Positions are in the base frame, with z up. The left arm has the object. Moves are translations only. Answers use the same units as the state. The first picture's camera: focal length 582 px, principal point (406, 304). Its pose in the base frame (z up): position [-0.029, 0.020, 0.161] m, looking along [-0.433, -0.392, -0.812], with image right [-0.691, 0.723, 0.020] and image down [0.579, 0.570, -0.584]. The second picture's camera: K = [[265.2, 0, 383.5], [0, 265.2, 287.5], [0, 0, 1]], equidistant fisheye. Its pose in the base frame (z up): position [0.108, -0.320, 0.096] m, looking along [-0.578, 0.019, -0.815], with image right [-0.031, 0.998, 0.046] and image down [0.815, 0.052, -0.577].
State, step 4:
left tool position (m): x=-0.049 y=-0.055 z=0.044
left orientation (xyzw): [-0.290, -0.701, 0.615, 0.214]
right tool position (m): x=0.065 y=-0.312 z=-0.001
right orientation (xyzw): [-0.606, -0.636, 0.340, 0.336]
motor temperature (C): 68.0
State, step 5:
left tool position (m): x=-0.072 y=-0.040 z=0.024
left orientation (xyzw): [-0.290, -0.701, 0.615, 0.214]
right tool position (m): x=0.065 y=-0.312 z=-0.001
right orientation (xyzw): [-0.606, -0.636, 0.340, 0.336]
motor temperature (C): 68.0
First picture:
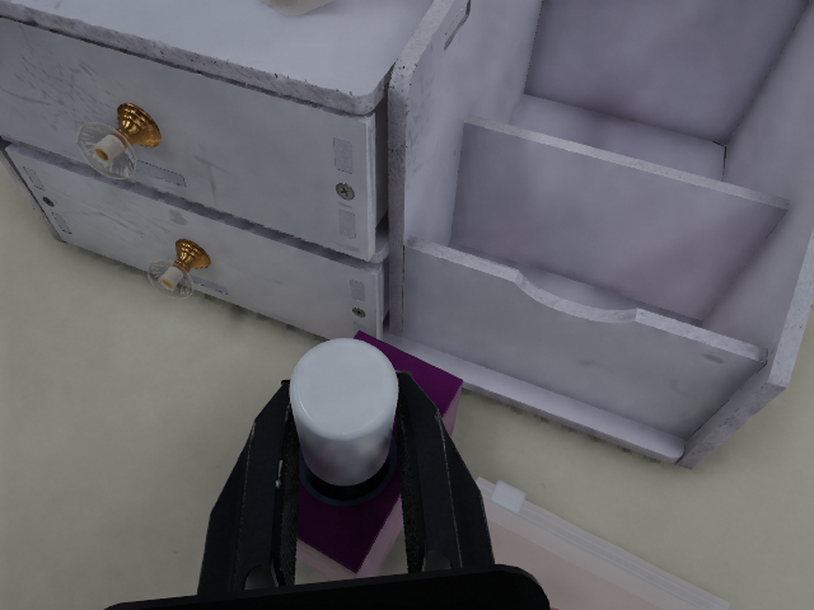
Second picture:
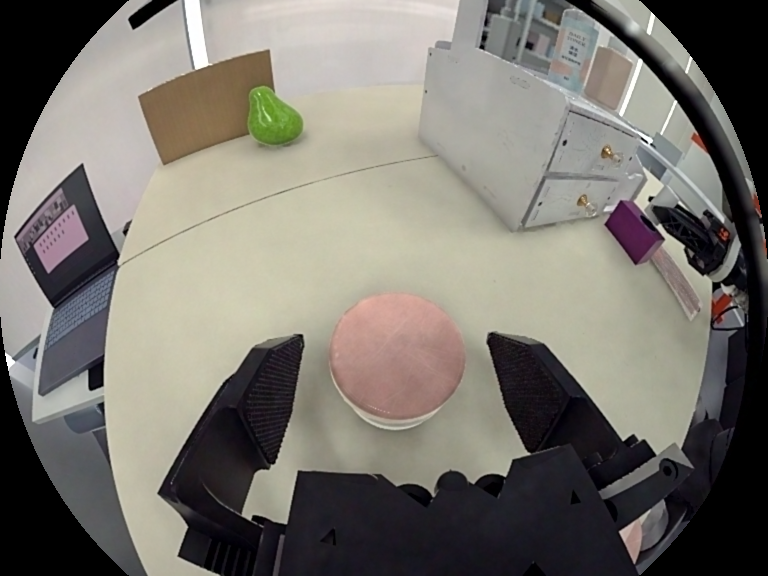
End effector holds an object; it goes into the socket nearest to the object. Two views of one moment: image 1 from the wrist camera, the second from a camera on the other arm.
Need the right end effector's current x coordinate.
0.065
